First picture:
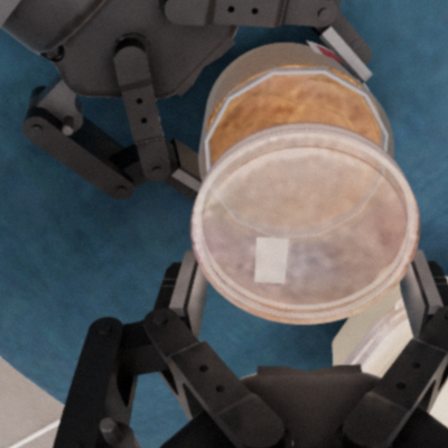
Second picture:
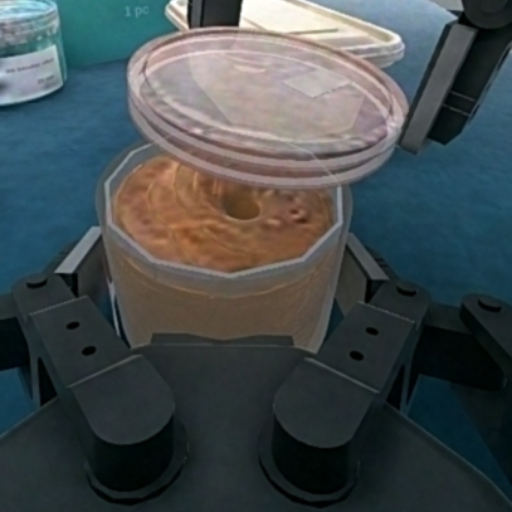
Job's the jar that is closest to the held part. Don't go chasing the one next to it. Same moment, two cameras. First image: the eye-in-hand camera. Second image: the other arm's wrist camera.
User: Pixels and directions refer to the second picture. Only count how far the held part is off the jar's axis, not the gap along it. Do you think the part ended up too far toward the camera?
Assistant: No

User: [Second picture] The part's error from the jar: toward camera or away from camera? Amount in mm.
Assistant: Away from camera, 13.4 mm.

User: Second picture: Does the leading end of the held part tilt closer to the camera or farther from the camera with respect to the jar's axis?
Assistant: farther

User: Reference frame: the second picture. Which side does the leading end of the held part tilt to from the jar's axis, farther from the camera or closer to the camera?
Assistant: farther

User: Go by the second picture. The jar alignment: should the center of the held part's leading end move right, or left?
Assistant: left

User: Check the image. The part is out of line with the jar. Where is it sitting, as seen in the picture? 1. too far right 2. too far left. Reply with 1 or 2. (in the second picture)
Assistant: 1

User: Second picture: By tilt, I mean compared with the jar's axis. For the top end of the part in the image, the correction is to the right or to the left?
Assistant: left

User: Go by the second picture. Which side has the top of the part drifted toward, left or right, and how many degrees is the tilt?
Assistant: Right, 5°
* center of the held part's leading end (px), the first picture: (305, 225)
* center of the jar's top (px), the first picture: (298, 160)
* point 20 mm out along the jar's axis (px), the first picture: (304, 182)
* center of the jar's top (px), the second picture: (224, 183)
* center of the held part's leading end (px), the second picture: (261, 104)
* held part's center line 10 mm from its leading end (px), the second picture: (267, 76)
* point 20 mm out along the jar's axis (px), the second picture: (226, 131)
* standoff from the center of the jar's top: 23.6 mm
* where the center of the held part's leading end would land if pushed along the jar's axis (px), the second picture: (257, 163)
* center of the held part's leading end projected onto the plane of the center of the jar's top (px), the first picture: (298, 196)
